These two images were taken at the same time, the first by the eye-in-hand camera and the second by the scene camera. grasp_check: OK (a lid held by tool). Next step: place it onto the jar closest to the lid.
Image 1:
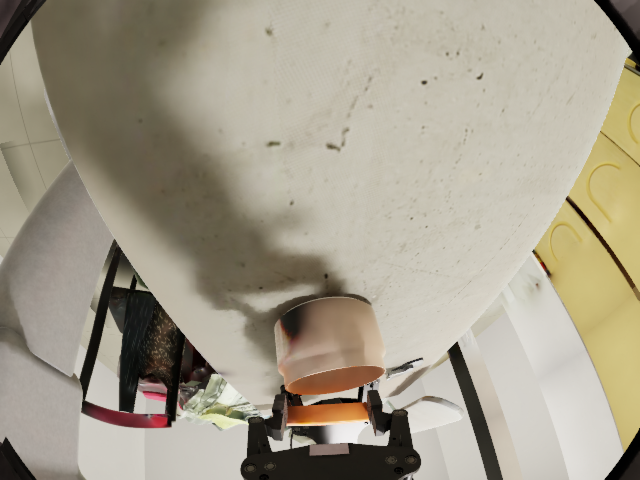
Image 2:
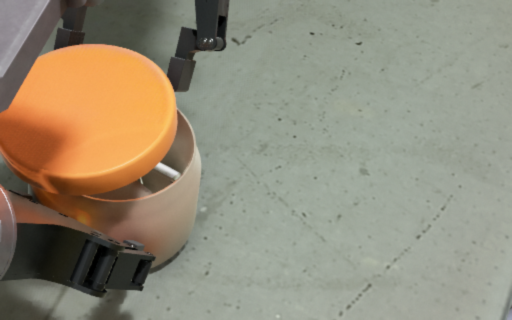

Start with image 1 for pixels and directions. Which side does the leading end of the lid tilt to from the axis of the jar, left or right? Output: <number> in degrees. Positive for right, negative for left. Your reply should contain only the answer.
+6

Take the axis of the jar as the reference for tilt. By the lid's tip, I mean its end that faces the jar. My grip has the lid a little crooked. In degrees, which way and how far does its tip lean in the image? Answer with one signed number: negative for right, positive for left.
-6°

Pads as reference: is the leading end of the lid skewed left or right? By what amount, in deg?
0°

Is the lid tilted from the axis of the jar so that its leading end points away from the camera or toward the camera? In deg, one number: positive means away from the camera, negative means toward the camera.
-5

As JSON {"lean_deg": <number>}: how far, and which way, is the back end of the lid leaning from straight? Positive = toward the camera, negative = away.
{"lean_deg": -5}

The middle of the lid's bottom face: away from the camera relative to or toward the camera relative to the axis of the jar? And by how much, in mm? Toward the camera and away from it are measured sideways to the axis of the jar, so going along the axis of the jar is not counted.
away, 12 mm

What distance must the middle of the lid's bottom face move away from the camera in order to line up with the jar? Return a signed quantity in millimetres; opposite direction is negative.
-12
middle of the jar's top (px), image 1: (336, 382)
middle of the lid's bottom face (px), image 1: (327, 408)
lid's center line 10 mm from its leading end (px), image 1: (327, 419)
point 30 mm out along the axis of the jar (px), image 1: (342, 417)
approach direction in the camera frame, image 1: [-0.15, -0.72, 0.67]
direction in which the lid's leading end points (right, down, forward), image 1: [-0.05, -0.79, 0.61]
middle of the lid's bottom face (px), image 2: (87, 124)
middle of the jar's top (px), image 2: (116, 141)
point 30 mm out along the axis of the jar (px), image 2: (117, 100)
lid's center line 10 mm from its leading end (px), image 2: (84, 111)
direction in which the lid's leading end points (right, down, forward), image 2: [0.01, 0.64, 0.77]
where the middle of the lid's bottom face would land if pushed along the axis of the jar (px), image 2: (86, 150)
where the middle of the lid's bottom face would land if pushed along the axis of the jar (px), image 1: (323, 387)
